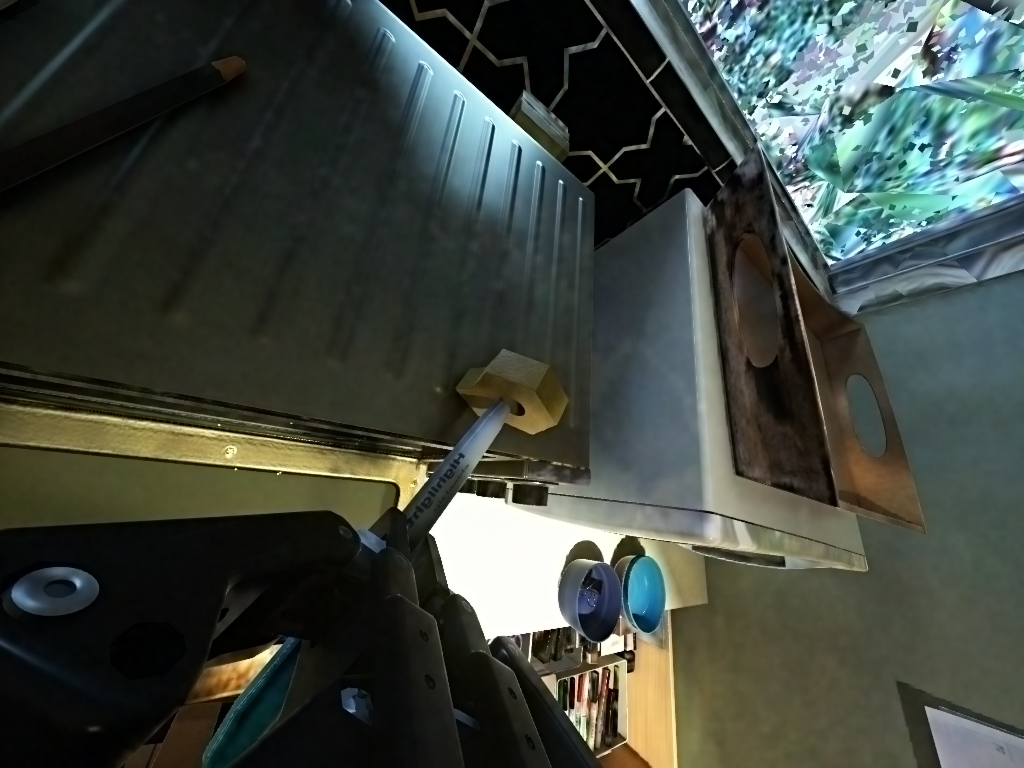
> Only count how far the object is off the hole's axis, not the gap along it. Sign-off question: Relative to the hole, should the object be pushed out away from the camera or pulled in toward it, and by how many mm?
In toward the camera, 2.3 mm
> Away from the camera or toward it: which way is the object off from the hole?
away
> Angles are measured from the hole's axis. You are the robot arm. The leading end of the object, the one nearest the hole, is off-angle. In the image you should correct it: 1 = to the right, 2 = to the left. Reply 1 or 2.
2
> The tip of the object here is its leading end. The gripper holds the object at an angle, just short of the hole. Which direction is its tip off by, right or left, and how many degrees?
Right, 5 degrees
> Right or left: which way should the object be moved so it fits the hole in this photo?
right
